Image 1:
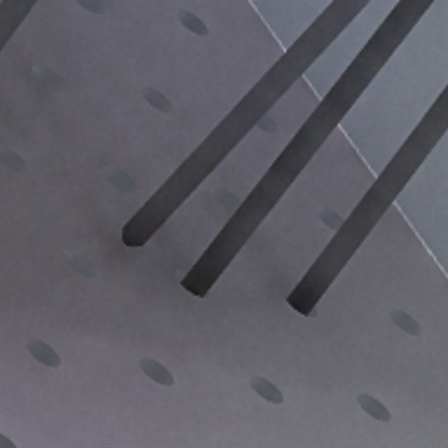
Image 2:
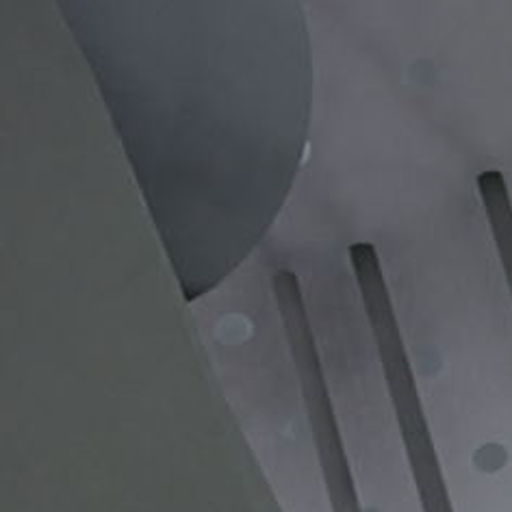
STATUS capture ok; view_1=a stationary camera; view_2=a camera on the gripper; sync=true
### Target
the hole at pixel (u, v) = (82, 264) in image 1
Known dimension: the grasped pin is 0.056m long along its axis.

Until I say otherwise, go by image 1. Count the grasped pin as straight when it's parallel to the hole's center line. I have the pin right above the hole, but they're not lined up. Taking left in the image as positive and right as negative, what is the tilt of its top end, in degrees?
-5°
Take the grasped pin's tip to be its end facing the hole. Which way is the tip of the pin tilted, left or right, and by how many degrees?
Left, 5 degrees
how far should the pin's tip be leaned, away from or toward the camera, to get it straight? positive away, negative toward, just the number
-5°
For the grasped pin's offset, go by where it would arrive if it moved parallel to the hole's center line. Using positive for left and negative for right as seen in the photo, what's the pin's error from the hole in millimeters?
-1.4 mm
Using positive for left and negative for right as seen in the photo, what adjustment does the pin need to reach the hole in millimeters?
+1.4 mm
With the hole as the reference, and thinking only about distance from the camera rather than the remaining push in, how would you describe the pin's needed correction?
Closer to the camera
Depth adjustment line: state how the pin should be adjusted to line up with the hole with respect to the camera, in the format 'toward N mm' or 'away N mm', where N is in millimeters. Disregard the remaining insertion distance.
toward 5.4 mm
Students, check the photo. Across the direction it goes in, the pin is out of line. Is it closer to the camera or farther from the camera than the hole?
Farther
